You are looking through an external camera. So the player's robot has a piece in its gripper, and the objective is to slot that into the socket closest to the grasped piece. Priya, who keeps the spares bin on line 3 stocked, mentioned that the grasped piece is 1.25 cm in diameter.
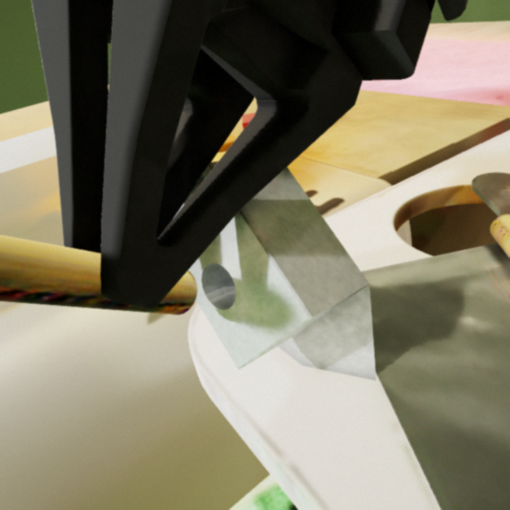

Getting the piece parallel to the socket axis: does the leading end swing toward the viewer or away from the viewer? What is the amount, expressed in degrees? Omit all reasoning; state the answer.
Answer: Toward, 13°

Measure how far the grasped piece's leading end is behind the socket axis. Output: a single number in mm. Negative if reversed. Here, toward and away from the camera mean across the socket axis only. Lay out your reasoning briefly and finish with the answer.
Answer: Leading end at [182, 291], socket at [218, 286]
Gap along the axis ≈ 13.4 mm
Pushed straight in, it lands at [217, 277]
Its miss has a component of 2.7 px toward the viewer
Scale that way ≈ 2.21 px/mm
Offset = 2.7 / 2.21 = 1.2 mm
Answer: -1.2

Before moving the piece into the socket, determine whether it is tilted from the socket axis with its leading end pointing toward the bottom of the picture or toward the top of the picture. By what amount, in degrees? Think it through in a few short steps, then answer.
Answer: Leading end at [182, 291]
30 mm back along its center line: [86, 279]
If it were straight, that would be at [81, 331]
The difference has a component of 46.0 px toward the top of the picture
At about 4.44 px/mm, that's 46.0 / 4.44 = 10.4 mm
Its back end leans asin(10.4 / 30) = 20° that way, so its leading end points toward the bottom of the picture
Answer: Down, 20°

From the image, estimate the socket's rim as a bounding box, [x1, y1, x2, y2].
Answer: [201, 263, 235, 309]

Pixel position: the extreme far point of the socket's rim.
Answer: [204, 292]

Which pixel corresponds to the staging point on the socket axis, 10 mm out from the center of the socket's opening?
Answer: [192, 297]

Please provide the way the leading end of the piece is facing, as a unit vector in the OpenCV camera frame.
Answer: [0.59, 0.15, 0.79]

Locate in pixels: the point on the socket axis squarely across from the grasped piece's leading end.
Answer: [183, 301]

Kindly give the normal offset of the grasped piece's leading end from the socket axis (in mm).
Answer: 2.7 mm
